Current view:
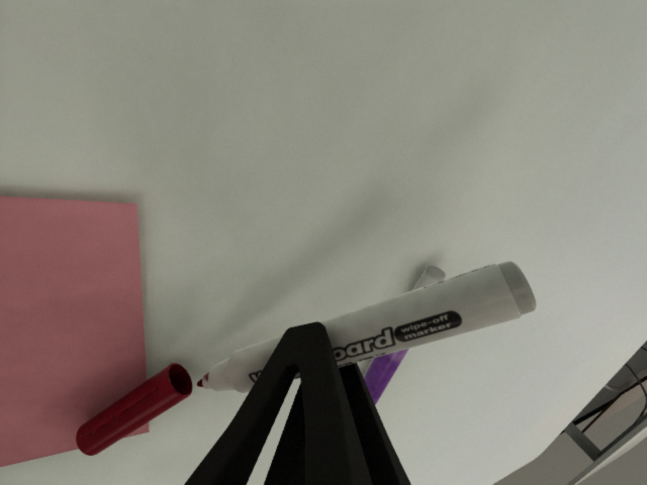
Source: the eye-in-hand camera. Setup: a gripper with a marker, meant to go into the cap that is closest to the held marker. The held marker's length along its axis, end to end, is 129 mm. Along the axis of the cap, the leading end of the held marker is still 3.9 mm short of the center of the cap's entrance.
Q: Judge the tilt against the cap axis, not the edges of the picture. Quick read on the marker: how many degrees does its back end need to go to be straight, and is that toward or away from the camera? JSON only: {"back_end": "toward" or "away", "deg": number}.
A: {"back_end": "away", "deg": 22}

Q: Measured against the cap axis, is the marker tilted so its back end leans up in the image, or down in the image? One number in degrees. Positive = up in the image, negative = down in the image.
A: -12

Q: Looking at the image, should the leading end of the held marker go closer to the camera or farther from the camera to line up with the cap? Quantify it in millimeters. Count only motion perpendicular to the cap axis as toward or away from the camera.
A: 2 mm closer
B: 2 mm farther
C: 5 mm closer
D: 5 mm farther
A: A

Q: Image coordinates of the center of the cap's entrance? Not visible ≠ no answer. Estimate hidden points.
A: [180, 379]

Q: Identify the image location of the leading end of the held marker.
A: [197, 384]

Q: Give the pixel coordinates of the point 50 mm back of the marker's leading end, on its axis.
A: [293, 355]

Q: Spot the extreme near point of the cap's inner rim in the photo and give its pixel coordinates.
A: [172, 384]

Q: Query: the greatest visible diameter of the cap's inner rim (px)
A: 33 px

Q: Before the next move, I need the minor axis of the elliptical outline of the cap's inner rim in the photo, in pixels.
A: 19 px

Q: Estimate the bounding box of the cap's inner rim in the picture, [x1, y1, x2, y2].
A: [169, 364, 191, 394]

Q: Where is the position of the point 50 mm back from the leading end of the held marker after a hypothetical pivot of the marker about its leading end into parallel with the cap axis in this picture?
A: [296, 319]

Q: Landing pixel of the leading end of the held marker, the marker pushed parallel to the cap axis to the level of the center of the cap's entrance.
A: [189, 389]

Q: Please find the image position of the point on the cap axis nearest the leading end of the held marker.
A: [188, 374]
